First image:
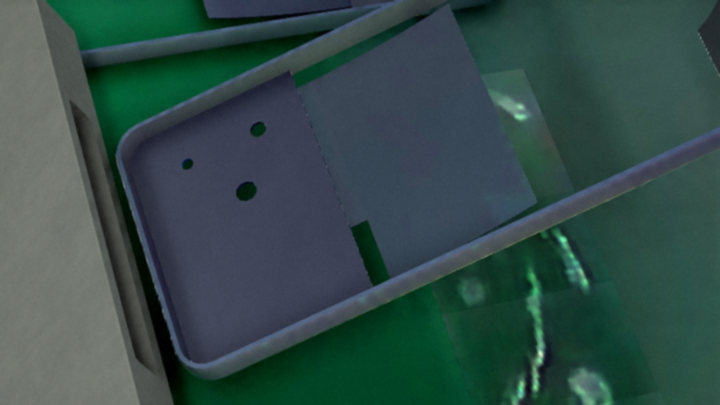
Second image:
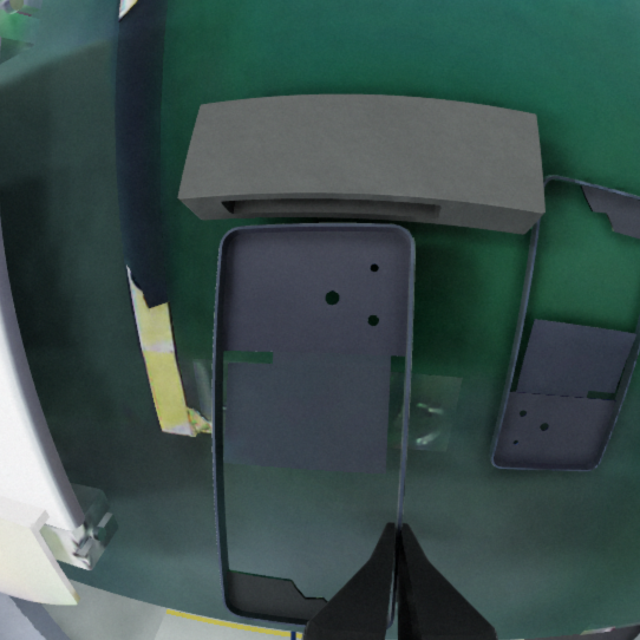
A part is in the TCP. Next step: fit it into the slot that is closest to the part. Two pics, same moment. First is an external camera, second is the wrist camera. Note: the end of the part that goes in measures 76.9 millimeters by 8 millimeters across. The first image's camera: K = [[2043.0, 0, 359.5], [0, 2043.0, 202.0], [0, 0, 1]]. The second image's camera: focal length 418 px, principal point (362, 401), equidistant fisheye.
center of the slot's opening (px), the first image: (112, 233)
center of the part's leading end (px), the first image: (149, 260)
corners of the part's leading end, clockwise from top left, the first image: (110, 147), (122, 161), (189, 379), (177, 367)
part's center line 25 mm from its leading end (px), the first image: (237, 217)
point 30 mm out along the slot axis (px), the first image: (217, 181)
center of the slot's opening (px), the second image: (328, 205)
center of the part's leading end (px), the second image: (316, 225)
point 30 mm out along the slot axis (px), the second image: (321, 282)
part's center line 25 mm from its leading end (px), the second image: (312, 286)
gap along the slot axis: 4.2 mm
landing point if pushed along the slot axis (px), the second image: (317, 215)
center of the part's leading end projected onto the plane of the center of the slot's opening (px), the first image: (134, 267)

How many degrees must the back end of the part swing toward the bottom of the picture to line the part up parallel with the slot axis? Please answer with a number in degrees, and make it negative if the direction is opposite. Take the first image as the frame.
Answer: 0

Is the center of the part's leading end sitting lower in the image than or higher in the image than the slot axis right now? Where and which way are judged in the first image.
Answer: lower

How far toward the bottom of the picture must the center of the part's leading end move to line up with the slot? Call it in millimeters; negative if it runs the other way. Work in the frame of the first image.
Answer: -10.1

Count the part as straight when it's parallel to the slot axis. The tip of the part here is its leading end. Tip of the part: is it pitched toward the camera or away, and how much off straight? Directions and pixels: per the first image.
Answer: Toward, 3°

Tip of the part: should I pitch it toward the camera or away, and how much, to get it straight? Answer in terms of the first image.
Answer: Away, 3°

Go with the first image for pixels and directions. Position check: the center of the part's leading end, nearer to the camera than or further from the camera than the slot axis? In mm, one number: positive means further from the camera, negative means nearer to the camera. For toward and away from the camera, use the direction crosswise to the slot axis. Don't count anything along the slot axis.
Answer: 4.1

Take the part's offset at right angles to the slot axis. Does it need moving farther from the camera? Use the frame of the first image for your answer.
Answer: No.

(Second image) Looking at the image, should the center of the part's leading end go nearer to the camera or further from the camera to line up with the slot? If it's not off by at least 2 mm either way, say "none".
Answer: nearer

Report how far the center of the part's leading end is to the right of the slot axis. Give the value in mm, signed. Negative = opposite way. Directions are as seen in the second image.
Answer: -4.1

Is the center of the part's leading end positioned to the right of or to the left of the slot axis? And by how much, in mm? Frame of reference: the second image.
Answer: 4.1 mm left
